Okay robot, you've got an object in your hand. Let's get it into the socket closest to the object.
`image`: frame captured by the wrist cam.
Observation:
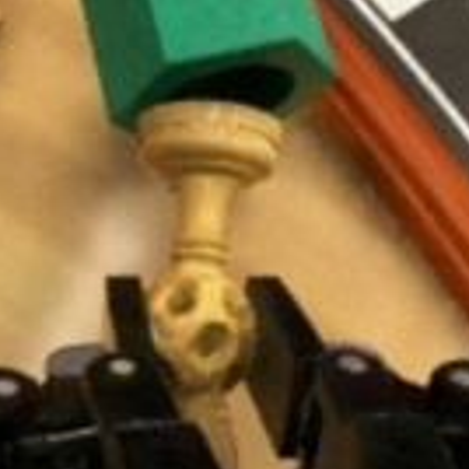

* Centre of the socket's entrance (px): (227, 100)
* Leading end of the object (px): (209, 126)
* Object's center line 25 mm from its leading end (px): (202, 240)
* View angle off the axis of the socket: 67 degrees
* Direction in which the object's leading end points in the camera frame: [0.11, -0.97, 0.20]
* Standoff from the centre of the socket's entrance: 5 mm
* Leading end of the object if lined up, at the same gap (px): (233, 121)
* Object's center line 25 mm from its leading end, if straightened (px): (237, 236)
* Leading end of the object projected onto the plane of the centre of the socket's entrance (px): (203, 105)
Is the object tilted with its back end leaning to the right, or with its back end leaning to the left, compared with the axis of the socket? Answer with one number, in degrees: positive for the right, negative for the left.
-17
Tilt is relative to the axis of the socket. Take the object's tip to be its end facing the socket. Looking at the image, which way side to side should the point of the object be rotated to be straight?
Left
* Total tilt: 17 degrees
